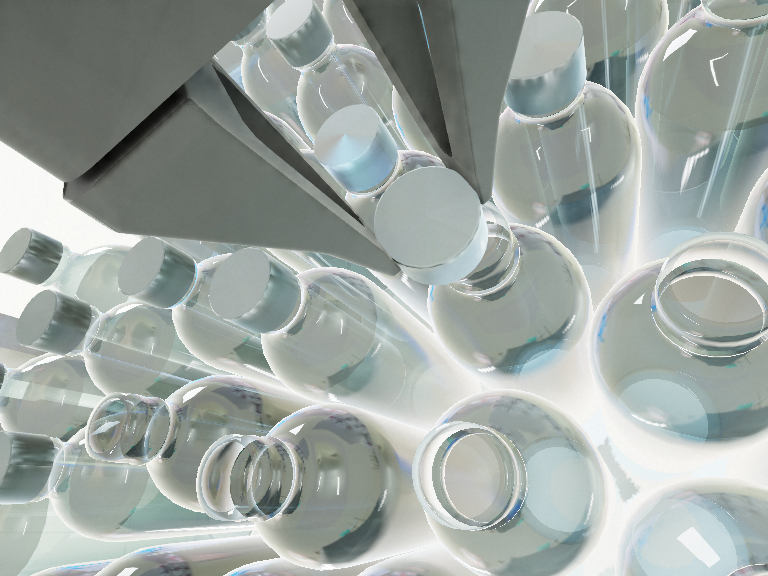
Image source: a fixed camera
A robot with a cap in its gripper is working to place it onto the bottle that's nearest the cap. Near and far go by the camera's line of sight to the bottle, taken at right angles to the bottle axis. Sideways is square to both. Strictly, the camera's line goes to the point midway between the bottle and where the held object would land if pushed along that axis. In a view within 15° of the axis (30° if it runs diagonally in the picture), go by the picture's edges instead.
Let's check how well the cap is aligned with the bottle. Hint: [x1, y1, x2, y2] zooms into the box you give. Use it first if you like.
[370, 150, 540, 320]
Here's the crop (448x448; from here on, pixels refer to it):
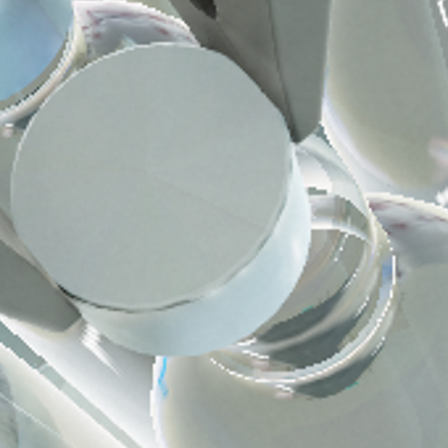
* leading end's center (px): [180, 233]
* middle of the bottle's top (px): [245, 217]
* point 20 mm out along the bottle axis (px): [187, 122]
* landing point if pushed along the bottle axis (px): [198, 257]
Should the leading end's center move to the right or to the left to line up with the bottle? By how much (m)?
right, 0.0069 m
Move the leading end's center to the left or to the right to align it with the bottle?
right
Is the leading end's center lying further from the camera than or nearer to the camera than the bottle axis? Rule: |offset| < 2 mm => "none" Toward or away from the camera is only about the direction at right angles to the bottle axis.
none
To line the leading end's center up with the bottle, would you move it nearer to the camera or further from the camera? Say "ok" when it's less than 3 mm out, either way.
ok
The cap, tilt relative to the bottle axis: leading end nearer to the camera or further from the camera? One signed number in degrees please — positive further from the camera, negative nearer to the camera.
11
